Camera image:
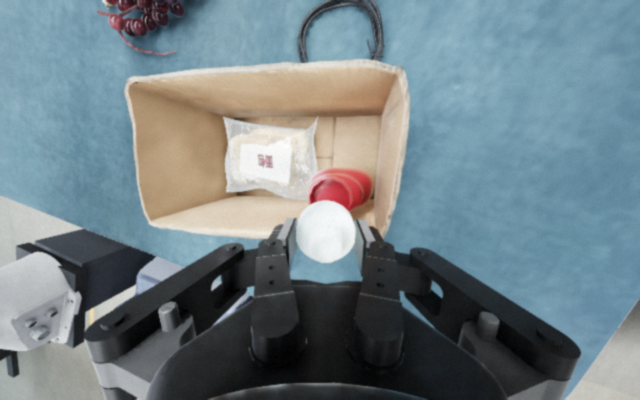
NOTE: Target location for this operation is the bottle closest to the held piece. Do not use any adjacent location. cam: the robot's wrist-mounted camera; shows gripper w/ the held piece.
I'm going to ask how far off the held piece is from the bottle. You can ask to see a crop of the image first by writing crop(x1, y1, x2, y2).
crop(260, 140, 390, 270)
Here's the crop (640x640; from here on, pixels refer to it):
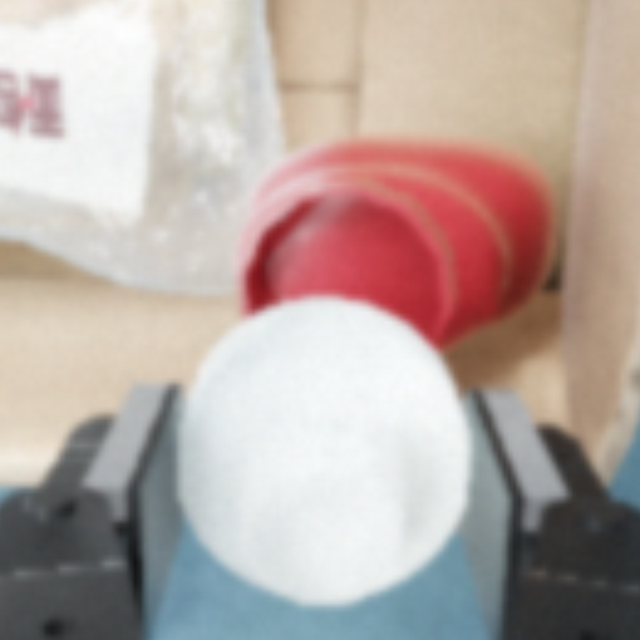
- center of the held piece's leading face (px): x=323, y=429
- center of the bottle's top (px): x=341, y=294
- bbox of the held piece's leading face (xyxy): [186, 296, 460, 553]
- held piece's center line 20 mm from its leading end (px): x=323, y=485
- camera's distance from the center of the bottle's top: 17.6 cm
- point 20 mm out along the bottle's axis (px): x=318, y=319
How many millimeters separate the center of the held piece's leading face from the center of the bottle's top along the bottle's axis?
Can't tell exactly from nearly end-on: probably 13 to 31 mm. A side view would settle it.
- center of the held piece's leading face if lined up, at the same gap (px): x=323, y=313
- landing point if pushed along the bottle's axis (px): x=340, y=400
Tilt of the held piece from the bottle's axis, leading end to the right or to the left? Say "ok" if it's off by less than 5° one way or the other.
left
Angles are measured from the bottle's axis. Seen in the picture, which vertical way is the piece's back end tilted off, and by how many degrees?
Down, 4.0°
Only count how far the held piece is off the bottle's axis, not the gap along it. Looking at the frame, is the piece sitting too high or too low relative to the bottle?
Too low
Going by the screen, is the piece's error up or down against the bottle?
The error is down on the screen.
